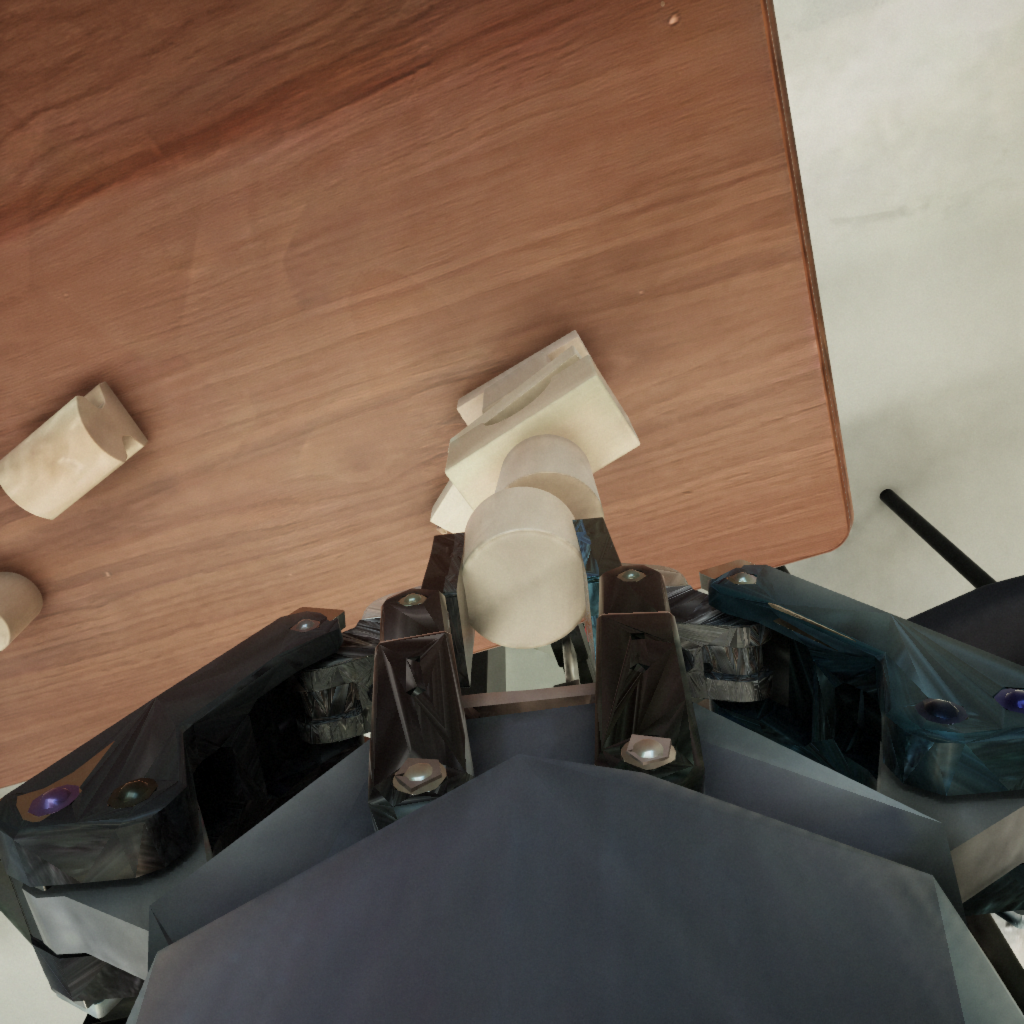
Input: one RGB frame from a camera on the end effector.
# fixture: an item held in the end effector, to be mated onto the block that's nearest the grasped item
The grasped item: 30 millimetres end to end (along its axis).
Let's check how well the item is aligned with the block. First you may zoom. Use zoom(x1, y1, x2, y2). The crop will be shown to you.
zoom(360, 430, 640, 710)
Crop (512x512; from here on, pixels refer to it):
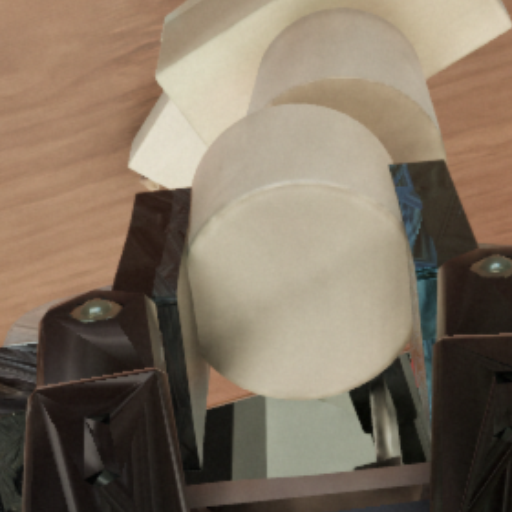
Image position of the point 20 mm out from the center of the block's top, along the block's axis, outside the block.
(348, 243)
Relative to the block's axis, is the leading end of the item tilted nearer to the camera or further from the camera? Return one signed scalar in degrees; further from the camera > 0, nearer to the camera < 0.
+6.0
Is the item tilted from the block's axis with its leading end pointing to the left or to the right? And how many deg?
left, 0.7 degrees
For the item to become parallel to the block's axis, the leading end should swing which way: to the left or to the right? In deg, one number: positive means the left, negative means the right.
-0.7
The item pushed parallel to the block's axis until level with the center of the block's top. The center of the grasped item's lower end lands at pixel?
(292, 159)
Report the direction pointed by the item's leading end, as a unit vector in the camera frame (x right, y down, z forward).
[-0.02, -0.33, 0.94]
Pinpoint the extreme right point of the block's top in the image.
(448, 167)
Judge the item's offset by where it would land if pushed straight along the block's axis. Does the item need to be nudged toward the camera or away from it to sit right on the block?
Away from it
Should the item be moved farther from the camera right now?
Yes
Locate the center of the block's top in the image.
(340, 176)
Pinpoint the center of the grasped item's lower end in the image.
(294, 201)
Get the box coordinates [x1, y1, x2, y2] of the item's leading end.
[190, 102, 399, 296]
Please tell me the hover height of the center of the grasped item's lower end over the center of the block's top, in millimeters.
13.3 mm
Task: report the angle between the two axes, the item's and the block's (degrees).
6.1 degrees
